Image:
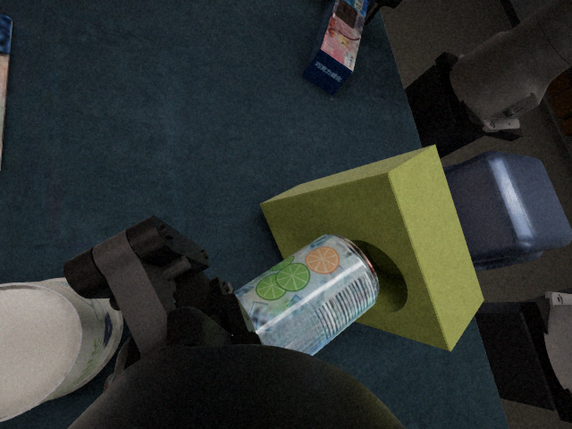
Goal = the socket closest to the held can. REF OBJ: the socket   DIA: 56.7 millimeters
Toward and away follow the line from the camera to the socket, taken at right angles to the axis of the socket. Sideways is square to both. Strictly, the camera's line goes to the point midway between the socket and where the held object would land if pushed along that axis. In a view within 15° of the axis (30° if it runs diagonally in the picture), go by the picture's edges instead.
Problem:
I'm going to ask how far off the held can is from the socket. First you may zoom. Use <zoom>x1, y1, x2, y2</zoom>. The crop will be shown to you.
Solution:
<zoom>260, 120, 480, 340</zoom>
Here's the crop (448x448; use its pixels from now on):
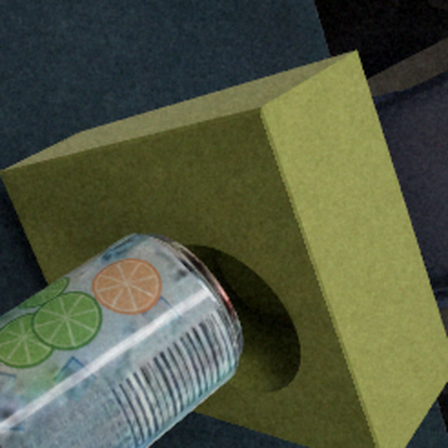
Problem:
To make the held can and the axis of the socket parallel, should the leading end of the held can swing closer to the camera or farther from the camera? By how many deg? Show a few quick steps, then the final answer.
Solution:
If it were straight, the held can would be seen about 53° from end-on
It's seen about 64° from end-on
Its rear end leans 64 - 53 = 11° farther from the camera, so its leading end points closer to the camera
So: 11° farther
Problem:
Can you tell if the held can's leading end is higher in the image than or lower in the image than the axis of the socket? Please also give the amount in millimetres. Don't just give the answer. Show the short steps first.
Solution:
Leading end at (185, 297), socket at (220, 319)
Gap along the axis ≈ 8.1 mm
Pushed straight in, it lands at (199, 285)
Its miss has a component of 39.1 px up in the image
Scale that way ≈ 3.09 px/mm
Offset = 39.1 / 3.09 = 12.7 mm
So: 12.7 mm higher
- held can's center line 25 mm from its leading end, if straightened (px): (135, 338)
